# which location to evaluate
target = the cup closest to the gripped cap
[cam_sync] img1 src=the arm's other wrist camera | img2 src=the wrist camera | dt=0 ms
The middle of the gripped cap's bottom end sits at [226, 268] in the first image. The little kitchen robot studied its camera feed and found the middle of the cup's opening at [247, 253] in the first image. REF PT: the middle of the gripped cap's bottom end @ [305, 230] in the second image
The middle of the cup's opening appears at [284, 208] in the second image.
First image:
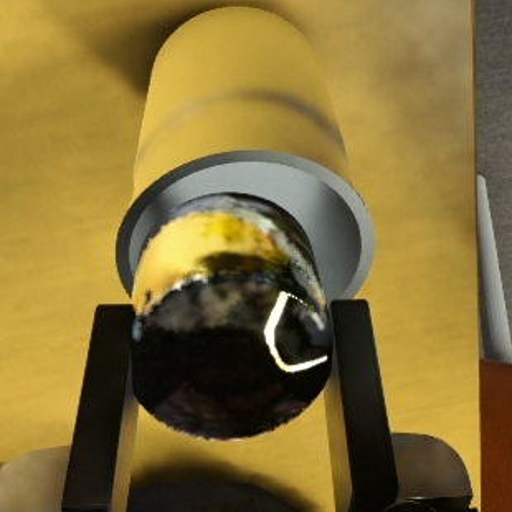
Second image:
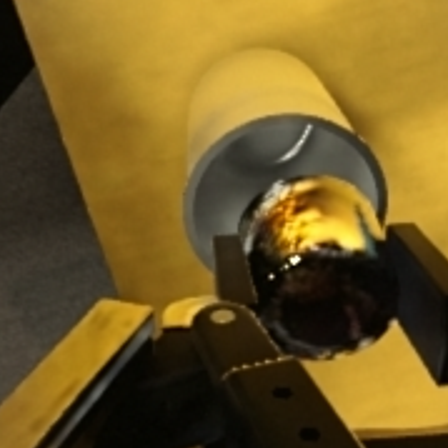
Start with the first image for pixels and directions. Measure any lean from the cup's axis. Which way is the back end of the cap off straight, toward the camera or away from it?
Toward the camera, by 9°.

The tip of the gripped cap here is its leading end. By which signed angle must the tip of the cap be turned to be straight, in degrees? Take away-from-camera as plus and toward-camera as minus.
-9°

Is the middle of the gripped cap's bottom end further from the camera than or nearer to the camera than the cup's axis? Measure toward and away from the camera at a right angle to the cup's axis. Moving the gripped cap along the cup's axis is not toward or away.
Nearer

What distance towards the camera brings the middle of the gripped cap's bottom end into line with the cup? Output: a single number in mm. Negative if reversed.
-3.2

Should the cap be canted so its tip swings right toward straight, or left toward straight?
Right

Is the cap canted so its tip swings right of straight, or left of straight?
Left
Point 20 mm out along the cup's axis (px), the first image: [251, 321]
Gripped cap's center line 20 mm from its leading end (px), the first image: [230, 329]
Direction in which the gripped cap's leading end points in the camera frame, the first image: [-0.13, -0.39, 0.91]
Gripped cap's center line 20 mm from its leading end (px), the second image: [316, 280]
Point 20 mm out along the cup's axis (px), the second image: [295, 244]
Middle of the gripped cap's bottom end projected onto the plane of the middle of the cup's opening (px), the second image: [301, 217]
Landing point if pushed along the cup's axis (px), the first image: [226, 244]

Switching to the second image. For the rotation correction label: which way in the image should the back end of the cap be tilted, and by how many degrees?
Right, 3°

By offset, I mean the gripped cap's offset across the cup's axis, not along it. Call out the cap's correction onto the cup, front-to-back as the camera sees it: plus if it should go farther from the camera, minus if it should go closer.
-4.1 mm

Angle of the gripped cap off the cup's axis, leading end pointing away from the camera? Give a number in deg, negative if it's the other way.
-8

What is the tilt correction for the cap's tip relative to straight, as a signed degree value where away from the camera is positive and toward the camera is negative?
+8°
